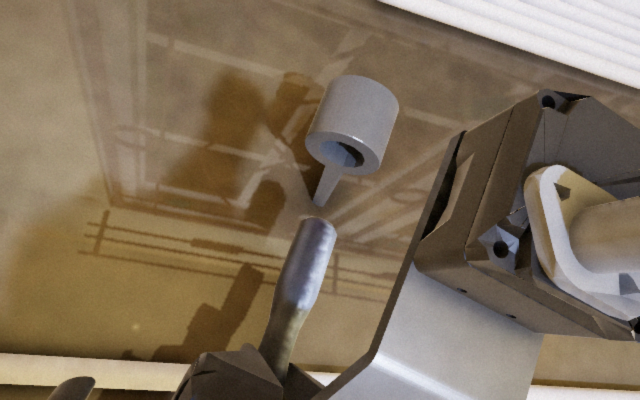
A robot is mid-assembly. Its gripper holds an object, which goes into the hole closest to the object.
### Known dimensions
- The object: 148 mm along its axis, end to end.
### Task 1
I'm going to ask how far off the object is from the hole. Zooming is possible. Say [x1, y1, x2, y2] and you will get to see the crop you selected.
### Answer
[200, 120, 470, 390]
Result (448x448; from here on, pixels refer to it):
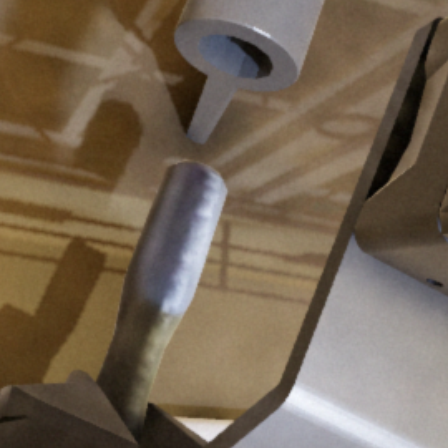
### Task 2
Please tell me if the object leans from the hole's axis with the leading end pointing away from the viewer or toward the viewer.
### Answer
Away
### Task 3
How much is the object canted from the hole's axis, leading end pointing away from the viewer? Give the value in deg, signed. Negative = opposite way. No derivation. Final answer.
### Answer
12
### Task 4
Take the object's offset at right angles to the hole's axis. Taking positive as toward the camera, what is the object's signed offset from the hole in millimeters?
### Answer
-3.0 mm
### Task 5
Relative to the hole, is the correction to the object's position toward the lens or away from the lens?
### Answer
Toward the lens
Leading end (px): (197, 174)
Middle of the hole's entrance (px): (235, 57)
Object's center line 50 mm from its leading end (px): (134, 360)
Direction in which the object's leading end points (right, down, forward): [0.28, -0.79, 0.55]
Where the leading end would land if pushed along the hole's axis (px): (238, 64)
